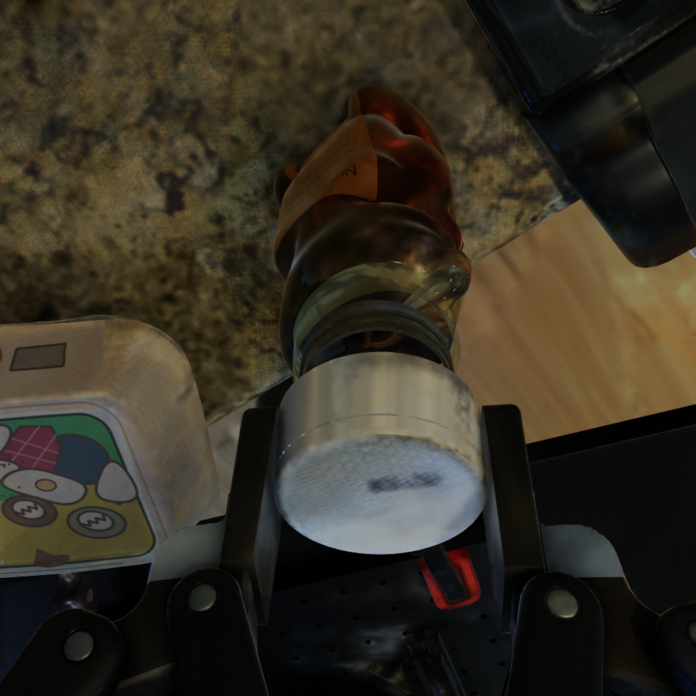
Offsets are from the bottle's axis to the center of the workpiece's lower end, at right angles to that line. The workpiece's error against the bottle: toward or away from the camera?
Toward
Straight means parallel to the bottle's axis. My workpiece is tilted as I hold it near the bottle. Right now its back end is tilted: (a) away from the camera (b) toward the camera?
a
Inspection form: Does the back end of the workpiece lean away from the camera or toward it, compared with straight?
The back end leans 12° away from the camera.
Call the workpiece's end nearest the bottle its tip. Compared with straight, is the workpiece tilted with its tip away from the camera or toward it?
It's tilted with its tip toward the camera.
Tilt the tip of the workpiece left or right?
Left
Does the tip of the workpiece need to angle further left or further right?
Further left
